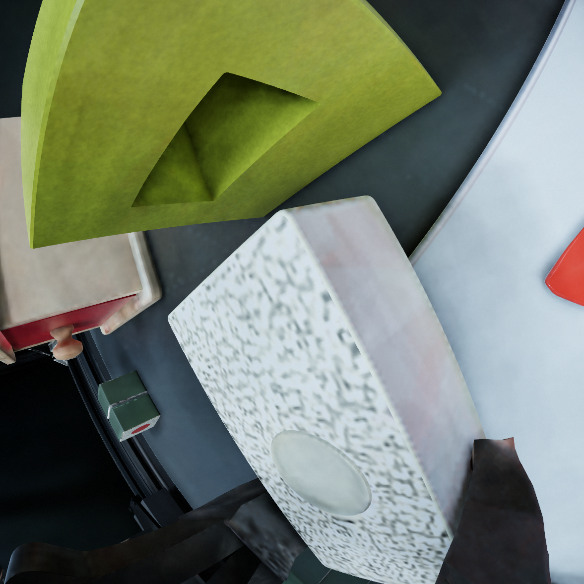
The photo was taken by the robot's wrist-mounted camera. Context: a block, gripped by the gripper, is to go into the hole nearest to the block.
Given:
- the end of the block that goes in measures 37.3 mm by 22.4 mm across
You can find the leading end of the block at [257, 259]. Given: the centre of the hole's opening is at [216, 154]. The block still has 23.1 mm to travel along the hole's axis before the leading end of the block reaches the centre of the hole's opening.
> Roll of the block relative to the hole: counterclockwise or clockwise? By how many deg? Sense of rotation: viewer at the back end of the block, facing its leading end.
Counterclockwise, 1 deg

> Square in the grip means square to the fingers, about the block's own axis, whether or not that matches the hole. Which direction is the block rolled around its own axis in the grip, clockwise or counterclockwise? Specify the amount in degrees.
0 deg

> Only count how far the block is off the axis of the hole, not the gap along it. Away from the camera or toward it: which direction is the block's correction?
Away from the camera.

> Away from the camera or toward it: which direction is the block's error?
Toward the camera.

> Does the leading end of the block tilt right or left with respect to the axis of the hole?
Left

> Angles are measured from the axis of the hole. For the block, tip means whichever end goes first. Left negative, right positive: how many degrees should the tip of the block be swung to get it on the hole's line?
7°
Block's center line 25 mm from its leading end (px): [330, 389]
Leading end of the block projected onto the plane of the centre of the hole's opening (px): [212, 146]
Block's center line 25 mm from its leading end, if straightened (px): [314, 397]
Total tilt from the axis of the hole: 7 deg
